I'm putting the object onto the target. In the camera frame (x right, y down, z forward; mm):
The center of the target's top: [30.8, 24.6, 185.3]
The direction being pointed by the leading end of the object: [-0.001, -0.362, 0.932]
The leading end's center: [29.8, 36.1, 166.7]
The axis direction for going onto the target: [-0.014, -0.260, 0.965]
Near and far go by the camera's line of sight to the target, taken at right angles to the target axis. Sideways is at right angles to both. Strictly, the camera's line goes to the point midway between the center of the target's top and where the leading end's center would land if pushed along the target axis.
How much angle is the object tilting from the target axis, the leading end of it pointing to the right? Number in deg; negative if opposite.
3
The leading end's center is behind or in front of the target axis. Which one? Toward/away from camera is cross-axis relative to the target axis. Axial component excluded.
behind
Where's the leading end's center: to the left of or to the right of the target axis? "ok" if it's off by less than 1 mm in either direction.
left
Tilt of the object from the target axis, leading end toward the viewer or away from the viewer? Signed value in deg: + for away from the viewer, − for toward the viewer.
-5
